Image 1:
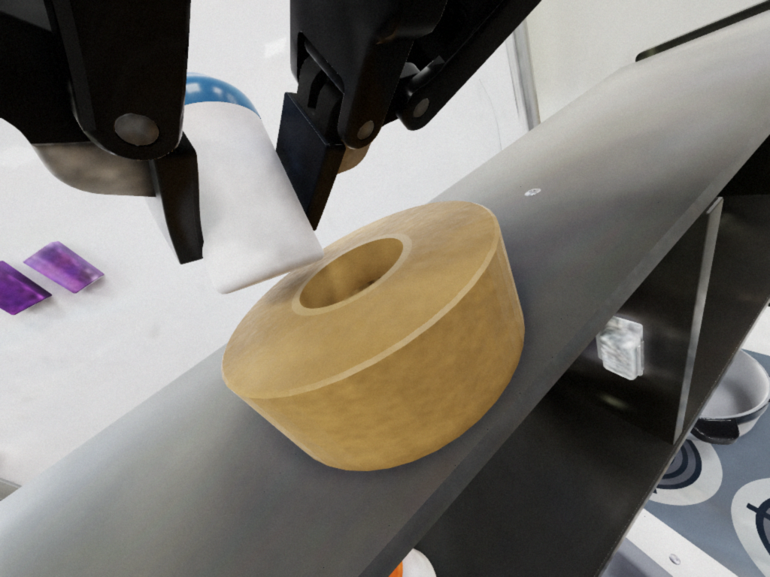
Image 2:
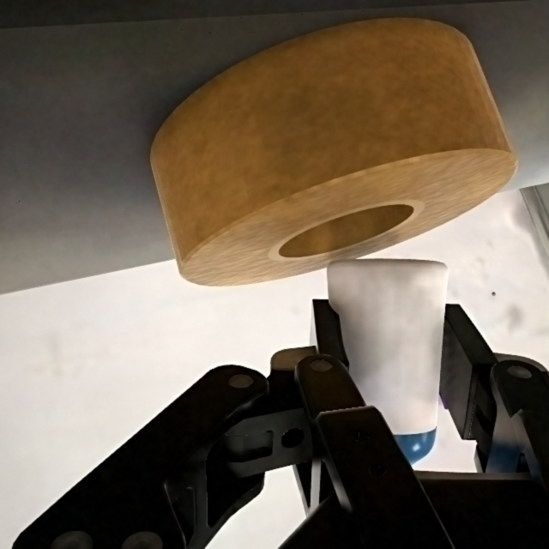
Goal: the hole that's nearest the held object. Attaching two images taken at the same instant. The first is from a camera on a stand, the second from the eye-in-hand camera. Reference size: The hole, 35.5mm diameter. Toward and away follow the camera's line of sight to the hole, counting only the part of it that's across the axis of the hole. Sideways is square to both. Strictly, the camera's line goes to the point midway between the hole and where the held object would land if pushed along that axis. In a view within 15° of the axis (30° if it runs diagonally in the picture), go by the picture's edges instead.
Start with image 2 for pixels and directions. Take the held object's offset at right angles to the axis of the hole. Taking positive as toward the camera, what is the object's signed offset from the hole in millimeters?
-23.6 mm

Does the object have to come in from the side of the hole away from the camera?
Yes

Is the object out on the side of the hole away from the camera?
Yes

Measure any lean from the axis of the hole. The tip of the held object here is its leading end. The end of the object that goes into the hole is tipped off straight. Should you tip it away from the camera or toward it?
away

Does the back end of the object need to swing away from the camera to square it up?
No

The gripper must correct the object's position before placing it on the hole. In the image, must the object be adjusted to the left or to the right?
To the left

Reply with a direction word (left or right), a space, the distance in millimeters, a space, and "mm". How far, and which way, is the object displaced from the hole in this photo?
right 7.9 mm

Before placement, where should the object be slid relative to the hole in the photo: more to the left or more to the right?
It should be slid more to the left.

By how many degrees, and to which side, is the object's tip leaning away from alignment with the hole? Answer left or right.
19 degrees, right

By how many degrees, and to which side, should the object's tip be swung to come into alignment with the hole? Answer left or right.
19 degrees, left

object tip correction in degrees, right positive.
-19
